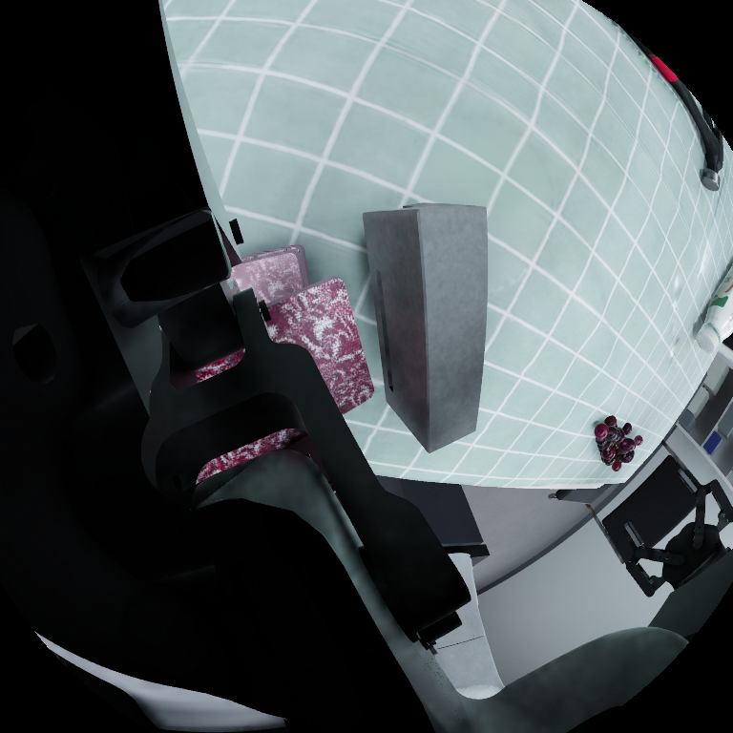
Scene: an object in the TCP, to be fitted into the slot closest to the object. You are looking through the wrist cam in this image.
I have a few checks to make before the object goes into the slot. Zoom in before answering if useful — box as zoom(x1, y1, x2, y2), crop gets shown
zoom(210, 200, 460, 450)
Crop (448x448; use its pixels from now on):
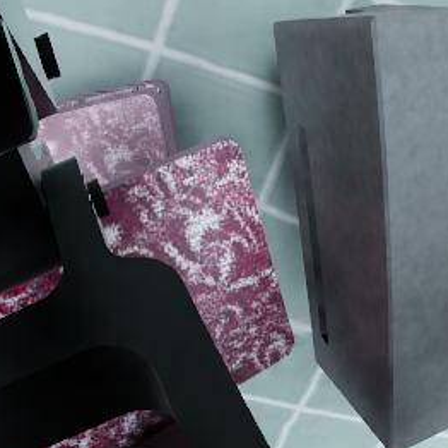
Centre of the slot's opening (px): (314, 243)
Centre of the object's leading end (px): (268, 248)
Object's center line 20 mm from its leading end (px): (197, 287)
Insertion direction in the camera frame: [0.92, -0.30, 0.26]
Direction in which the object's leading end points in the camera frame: [0.78, -0.46, 0.42]
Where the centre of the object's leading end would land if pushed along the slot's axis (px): (314, 235)
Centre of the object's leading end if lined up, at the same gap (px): (268, 256)

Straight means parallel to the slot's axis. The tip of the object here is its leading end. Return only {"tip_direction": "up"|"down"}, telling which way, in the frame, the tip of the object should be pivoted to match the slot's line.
{"tip_direction": "down"}

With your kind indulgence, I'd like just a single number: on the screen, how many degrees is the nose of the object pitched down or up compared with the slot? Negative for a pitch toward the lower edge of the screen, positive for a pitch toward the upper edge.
+10.7°

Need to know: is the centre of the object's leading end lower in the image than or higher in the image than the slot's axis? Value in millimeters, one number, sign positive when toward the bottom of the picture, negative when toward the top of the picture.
-2

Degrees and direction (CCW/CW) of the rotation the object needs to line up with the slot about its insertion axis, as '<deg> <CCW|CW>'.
4.5 CW

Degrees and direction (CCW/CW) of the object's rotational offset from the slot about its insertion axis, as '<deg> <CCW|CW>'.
4.5 CCW

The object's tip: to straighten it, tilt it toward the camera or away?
Toward, by 11.5°.

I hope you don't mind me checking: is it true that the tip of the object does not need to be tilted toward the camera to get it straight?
No
